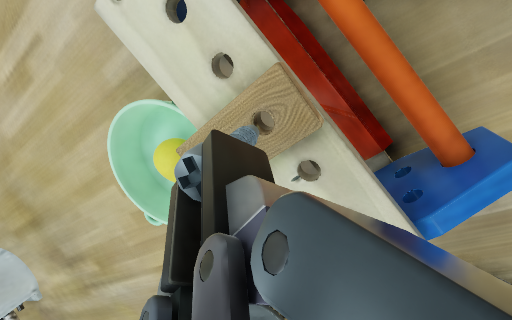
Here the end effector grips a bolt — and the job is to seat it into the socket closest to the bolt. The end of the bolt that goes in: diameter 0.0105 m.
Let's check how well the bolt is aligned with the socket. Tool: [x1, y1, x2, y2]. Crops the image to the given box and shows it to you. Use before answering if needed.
[180, 80, 280, 180]
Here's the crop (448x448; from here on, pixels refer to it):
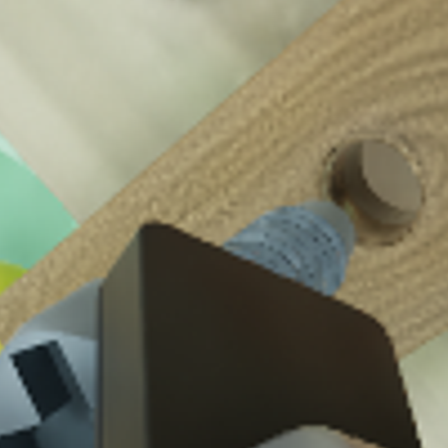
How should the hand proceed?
It's lined up and straight, so guide it straight in.
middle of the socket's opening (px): (368, 194)
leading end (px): (321, 234)
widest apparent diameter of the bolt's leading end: 76 px
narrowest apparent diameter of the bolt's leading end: 68 px
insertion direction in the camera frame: [0.33, -0.38, 0.87]
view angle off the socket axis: 23°
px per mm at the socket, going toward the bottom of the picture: 7.8
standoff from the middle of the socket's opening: 17.4 mm
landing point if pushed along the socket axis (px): (369, 194)
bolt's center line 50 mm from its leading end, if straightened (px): (87, 428)
